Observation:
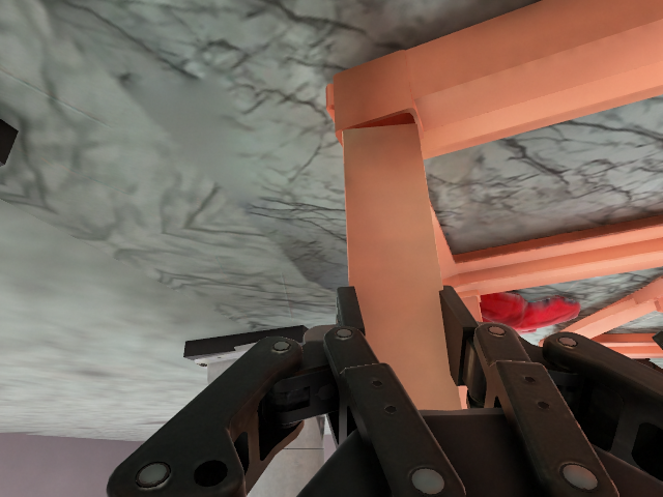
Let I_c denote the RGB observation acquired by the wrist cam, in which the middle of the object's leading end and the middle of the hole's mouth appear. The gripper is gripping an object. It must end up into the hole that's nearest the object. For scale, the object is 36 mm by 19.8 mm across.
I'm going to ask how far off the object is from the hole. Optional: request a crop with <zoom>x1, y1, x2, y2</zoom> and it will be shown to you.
<zoom>210, 60, 540, 390</zoom>
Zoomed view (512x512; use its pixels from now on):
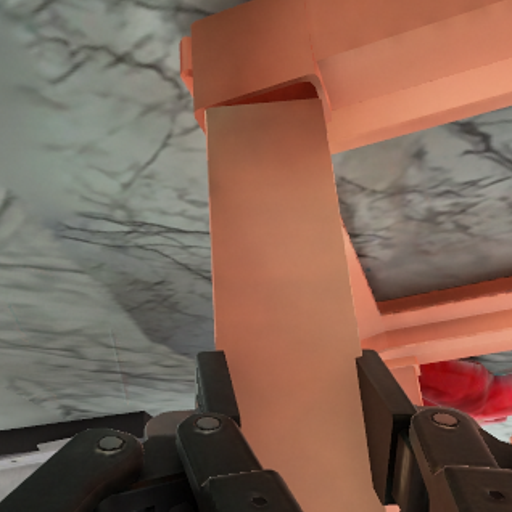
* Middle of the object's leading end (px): [263, 125]
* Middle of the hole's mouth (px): [263, 116]
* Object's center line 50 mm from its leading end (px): [276, 260]
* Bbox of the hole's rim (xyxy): [198, 77, 327, 150]
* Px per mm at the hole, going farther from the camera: 2.1
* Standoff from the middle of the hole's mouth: 4 mm
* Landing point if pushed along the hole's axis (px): [262, 115]
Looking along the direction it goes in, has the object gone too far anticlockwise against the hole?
No
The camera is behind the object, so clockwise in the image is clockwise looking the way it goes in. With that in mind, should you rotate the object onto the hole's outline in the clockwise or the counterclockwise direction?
Rotate it in the counterclockwise direction.
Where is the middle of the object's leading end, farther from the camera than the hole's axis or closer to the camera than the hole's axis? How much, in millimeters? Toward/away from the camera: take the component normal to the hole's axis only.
Closer, 1 mm
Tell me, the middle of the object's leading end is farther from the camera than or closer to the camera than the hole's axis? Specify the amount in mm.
Closer, 1 mm
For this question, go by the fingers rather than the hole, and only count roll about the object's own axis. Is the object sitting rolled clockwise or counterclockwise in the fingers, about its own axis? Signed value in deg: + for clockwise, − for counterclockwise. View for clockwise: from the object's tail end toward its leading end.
-7.5
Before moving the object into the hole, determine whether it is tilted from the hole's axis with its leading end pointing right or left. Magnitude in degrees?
Right, 0.1 deg
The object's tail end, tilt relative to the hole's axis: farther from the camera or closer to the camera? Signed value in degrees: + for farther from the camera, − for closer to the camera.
-0.9
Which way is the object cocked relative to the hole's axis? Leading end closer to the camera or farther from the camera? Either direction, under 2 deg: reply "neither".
neither
